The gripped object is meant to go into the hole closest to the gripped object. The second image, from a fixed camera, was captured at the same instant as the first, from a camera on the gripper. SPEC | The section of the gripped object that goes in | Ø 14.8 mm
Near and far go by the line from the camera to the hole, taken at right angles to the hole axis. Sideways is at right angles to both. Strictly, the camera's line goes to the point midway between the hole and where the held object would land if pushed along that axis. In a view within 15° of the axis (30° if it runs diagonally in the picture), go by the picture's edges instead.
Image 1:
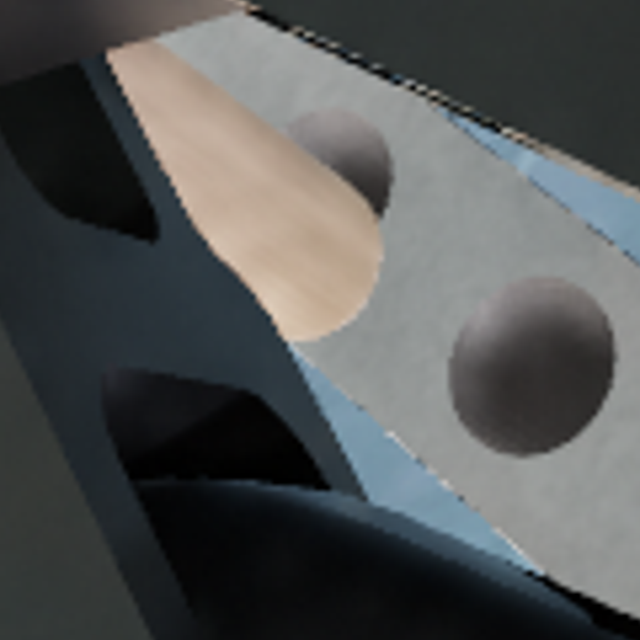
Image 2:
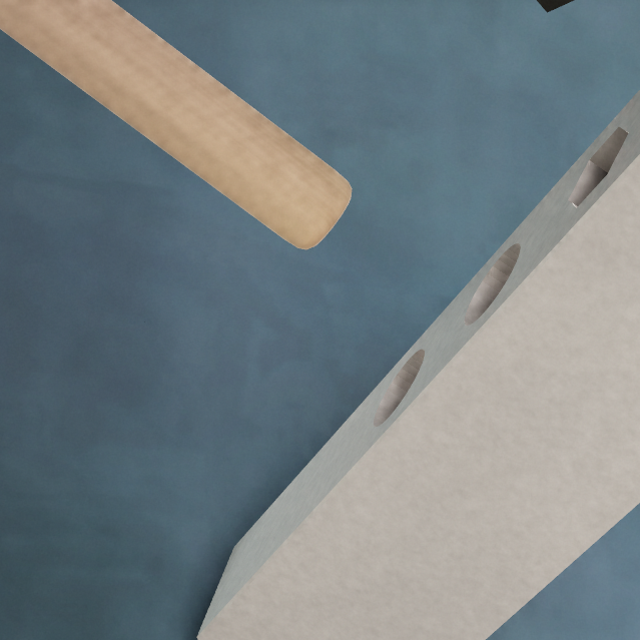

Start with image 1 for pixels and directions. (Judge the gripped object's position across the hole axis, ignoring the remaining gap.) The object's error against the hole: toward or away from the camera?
Away
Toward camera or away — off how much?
5.2 mm away from the camera.
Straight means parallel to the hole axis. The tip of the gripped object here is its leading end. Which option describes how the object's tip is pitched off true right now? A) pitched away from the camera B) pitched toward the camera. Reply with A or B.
A
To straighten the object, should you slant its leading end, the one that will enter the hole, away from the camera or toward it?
toward
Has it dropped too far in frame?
Yes
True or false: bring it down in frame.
False
